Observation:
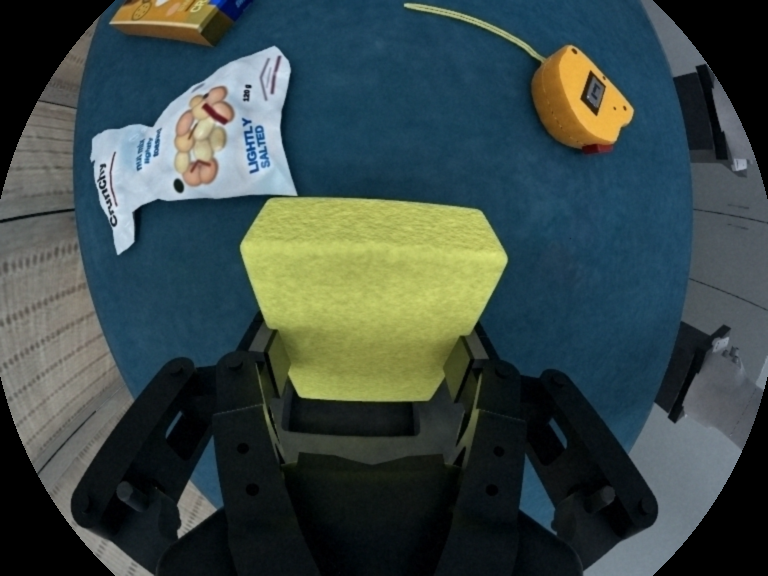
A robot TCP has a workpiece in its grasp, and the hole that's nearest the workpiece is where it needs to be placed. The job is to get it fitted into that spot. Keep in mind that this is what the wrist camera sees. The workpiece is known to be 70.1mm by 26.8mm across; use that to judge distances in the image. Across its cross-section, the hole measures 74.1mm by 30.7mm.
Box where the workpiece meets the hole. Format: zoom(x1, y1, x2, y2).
zoom(160, 130, 520, 490)
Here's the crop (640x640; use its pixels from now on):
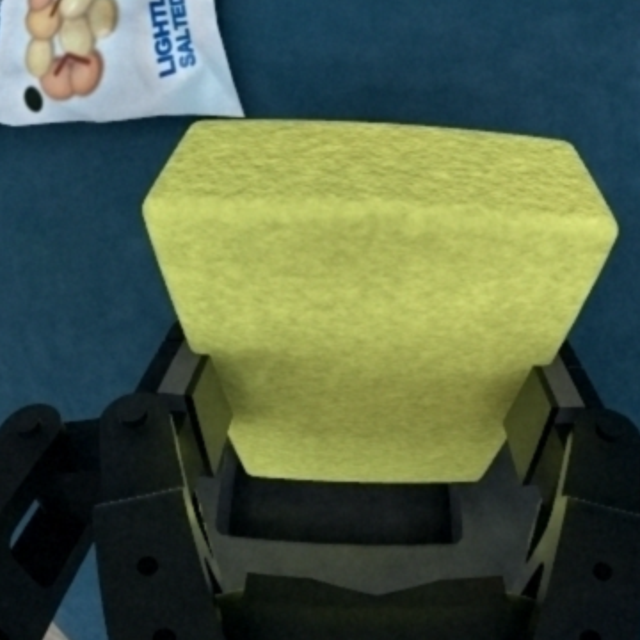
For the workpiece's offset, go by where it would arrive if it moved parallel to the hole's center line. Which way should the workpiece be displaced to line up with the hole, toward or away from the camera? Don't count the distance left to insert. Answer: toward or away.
toward
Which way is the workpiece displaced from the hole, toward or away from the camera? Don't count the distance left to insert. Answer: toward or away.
away
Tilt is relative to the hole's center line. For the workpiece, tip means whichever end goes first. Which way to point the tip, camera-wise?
Away from the camera.
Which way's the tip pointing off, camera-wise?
Toward the camera.
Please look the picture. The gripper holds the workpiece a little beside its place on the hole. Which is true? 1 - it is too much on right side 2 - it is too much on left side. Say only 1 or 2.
1
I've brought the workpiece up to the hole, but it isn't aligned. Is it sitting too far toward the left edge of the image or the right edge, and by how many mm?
The right edge, 7 mm
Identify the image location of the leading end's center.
[364, 444]
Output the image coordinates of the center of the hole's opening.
[339, 495]
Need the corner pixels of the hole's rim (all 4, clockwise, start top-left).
[226, 442], [456, 451], [463, 543], [214, 534]
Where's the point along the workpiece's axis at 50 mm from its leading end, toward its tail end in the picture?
[371, 348]
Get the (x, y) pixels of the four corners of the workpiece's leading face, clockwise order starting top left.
[257, 402], [471, 408], [480, 482], [246, 477]
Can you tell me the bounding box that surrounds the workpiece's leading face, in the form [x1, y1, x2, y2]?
[246, 402, 480, 482]
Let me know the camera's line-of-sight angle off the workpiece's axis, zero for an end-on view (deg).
24.7°
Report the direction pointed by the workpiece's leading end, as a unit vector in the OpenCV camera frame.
[-0.09, 0.69, 0.71]
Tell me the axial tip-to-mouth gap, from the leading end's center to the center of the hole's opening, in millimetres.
7 mm
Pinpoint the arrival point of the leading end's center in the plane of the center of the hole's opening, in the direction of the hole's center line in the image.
[363, 452]
